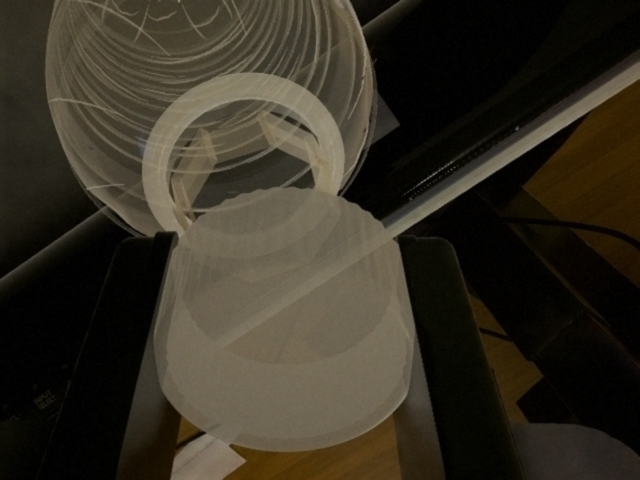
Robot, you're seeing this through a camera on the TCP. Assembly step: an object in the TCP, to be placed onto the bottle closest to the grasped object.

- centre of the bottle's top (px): (261, 213)
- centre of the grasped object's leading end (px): (287, 289)
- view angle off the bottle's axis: 32°
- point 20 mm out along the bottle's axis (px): (293, 297)
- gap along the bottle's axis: 18.2 mm
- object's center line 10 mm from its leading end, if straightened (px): (308, 342)
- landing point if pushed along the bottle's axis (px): (259, 214)
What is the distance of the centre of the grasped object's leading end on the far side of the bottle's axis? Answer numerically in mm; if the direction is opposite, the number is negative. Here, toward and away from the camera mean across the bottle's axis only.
0.0
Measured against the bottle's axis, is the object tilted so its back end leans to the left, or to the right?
left
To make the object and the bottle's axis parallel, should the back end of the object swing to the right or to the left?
right
